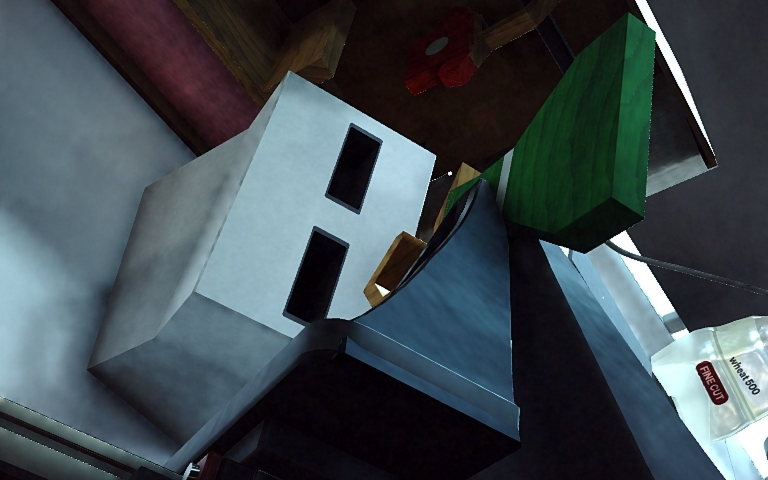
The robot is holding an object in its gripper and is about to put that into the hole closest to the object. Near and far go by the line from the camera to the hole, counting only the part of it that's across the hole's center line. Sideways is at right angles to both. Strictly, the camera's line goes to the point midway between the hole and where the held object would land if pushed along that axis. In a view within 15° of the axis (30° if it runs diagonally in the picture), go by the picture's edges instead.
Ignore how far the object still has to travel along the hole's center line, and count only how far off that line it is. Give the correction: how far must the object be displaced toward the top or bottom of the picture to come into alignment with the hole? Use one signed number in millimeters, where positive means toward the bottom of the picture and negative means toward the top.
-12.8 mm
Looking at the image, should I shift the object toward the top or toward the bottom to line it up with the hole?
Shift it toward the top of the image.
